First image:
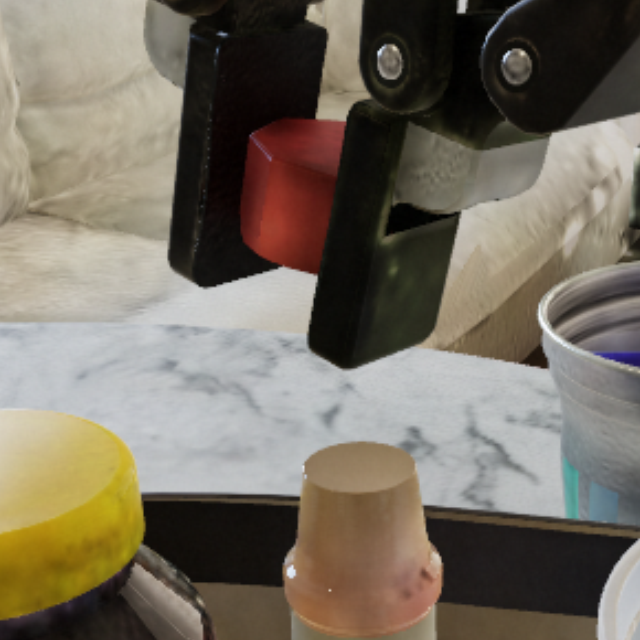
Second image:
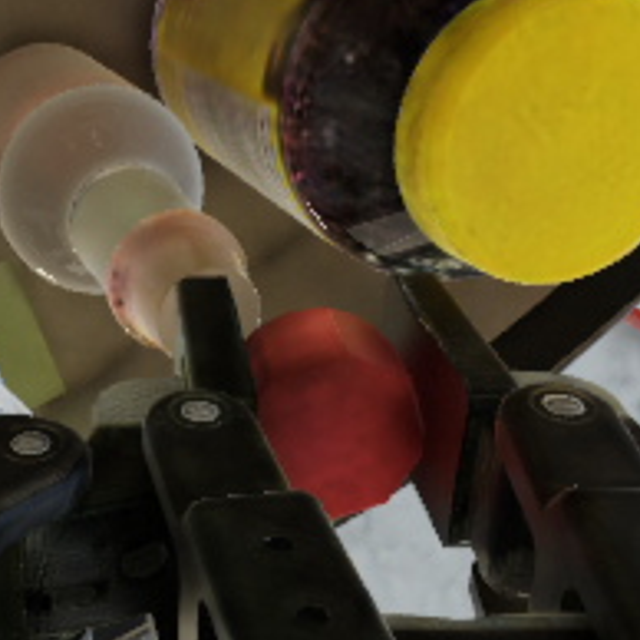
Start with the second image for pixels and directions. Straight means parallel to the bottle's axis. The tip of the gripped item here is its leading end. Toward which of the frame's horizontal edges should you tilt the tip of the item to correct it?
Toward the bottom edge
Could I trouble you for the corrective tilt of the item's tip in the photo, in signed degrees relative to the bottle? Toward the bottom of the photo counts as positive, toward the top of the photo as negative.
+5°
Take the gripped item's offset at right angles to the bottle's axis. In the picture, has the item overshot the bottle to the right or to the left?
It has overshot to the right.
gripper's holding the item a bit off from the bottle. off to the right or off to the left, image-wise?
to the right
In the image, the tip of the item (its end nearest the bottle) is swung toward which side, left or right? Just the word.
right
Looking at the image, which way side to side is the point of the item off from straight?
Right
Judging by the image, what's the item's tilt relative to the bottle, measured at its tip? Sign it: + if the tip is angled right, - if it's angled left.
10°
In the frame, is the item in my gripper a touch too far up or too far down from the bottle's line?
up
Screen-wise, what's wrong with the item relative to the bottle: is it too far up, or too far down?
It's too far up on the screen.
